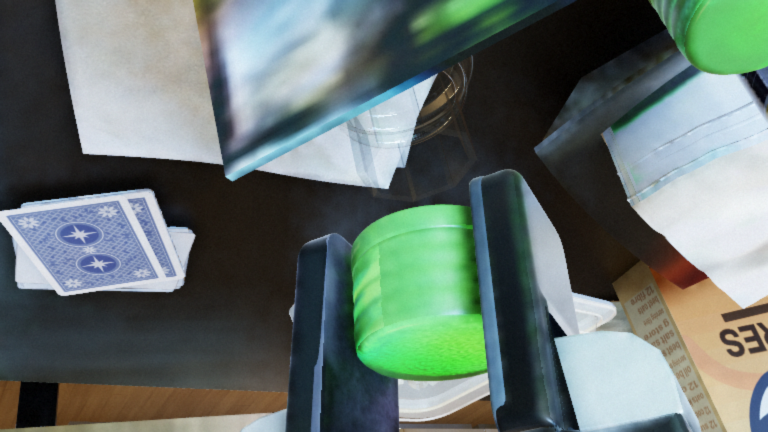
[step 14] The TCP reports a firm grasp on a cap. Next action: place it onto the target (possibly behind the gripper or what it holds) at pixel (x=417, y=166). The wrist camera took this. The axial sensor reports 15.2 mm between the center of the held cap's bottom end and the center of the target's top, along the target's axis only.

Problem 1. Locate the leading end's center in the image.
(432, 248)
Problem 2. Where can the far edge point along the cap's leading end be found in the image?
(442, 284)
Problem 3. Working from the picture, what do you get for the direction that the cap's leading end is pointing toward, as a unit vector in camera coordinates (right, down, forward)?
[-0.05, -0.84, 0.54]
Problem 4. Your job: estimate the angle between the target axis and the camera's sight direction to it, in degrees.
53°
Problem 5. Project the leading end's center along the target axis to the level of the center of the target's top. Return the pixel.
(413, 172)
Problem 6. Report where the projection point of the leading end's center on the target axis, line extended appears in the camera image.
(437, 241)
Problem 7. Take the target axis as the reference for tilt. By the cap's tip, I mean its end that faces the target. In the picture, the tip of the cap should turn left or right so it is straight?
left
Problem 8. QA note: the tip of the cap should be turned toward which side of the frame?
Left
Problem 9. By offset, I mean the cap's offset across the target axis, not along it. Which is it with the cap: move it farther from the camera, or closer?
Move it closer to the camera, 1.5 mm.
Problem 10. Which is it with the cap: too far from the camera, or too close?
Too far from the camera, 1.5 mm.
